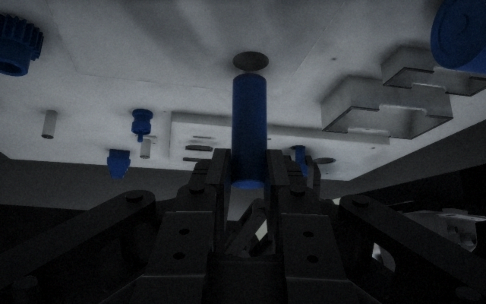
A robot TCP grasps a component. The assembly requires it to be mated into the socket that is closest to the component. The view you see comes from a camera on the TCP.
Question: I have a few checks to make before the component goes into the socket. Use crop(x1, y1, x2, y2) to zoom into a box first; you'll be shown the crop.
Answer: crop(150, 30, 330, 210)
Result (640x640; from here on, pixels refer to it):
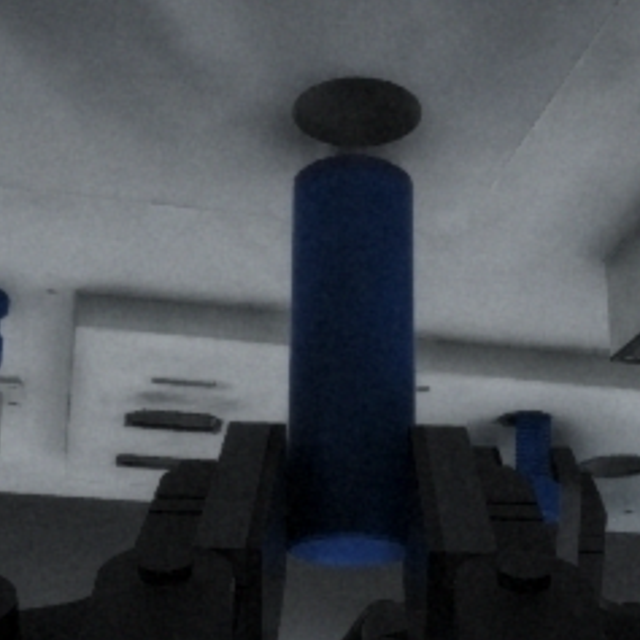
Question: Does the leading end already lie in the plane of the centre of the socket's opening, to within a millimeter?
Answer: no
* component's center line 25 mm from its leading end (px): [350, 358]
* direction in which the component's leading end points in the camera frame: [0.02, -0.95, 0.30]
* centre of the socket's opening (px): [357, 114]
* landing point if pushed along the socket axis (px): [353, 138]
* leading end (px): [353, 183]
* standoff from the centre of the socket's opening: 6.8 mm
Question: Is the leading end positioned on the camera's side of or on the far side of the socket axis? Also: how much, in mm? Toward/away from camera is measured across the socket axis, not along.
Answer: 5.8 mm to the far side
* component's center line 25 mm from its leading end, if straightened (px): [351, 358]
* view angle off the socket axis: 58.5°
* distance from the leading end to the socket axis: 5.9 mm
